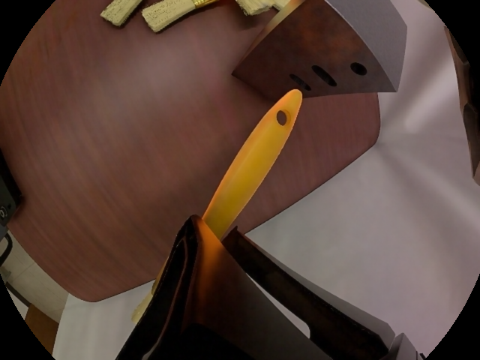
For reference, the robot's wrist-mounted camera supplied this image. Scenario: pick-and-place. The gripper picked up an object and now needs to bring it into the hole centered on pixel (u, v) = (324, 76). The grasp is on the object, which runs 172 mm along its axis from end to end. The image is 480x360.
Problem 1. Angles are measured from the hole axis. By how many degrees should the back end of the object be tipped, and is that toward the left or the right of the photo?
3°, toward the right.
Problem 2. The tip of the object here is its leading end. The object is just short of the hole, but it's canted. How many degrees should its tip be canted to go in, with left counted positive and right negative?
+3°
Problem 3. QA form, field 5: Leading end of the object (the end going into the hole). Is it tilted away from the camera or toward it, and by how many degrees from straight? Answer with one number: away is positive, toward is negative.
6°
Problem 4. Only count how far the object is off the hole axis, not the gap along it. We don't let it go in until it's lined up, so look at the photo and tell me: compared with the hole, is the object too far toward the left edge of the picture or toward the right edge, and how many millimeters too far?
Toward the left edge, 8.0 mm
